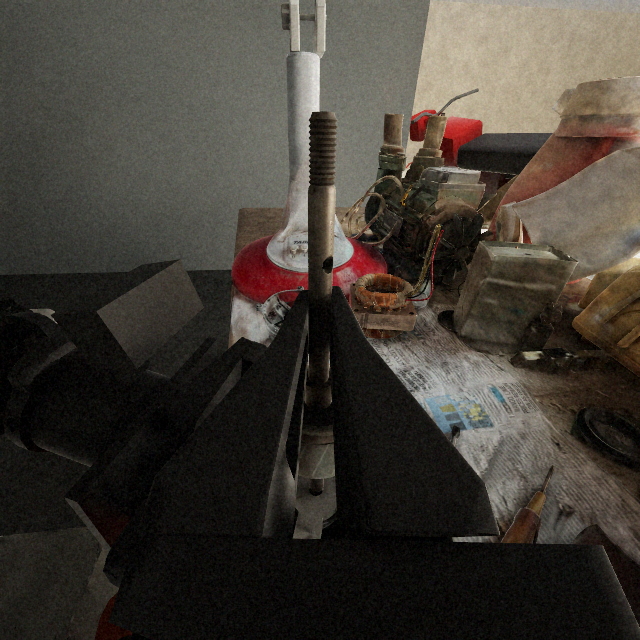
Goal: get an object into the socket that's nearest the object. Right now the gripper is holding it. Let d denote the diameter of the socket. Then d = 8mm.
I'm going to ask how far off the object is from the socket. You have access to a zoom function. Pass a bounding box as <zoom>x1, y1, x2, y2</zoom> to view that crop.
<zoom>250, 440, 350, 540</zoom>
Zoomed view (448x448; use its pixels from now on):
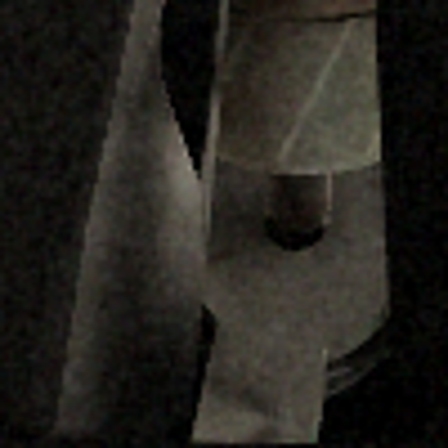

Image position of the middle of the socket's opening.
(295, 215)

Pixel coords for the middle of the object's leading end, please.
(298, 202)

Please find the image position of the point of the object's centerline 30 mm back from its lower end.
(301, 46)

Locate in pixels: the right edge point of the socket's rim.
(328, 216)

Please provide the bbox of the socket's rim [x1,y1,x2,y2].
[263, 182, 327, 249]

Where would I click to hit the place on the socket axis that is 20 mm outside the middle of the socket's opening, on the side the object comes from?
(297, 130)

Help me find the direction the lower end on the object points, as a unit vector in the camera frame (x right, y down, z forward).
[-0.02, 0.87, 0.50]

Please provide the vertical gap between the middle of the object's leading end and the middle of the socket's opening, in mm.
4.5 mm

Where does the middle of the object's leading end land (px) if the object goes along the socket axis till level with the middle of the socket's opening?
(298, 220)

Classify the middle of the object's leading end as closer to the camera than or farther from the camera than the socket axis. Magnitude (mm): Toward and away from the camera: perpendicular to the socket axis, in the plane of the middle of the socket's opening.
closer, 0.6 mm

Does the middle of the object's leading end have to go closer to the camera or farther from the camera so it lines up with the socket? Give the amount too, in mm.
farther, 0.6 mm

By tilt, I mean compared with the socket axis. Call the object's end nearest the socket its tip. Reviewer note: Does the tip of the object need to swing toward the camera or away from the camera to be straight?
The tip needs to swing 5° away from the camera.

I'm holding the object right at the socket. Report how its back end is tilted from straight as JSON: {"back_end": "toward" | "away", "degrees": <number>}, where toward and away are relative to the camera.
{"back_end": "away", "degrees": 5}
